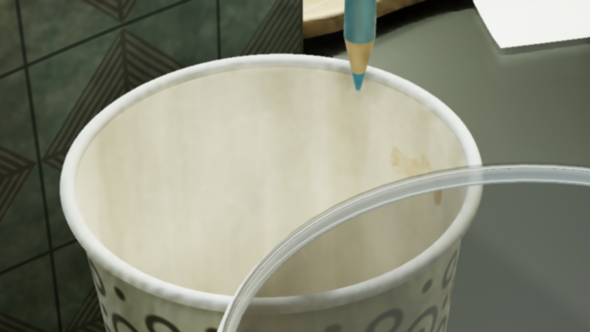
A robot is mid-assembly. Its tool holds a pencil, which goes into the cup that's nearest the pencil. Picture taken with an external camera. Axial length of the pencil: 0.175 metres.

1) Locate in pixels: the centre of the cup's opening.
(271, 168)
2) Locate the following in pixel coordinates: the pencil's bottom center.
(358, 90)
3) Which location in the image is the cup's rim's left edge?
(73, 171)
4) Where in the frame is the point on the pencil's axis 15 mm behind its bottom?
(359, 32)
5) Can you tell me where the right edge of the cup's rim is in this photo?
(470, 164)
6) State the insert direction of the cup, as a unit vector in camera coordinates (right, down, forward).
[0.04, 0.79, 0.61]
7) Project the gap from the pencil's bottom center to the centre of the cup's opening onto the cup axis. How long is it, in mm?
1 mm
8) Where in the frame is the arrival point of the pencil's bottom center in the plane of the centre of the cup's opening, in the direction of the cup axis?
(358, 93)
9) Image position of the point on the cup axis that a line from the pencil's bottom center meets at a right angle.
(270, 165)
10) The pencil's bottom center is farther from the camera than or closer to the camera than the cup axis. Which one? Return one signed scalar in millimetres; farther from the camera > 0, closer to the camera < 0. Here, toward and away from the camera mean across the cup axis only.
27
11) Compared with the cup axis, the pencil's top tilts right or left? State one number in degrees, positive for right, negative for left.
1
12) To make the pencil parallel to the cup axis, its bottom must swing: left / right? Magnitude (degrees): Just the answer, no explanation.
1° right
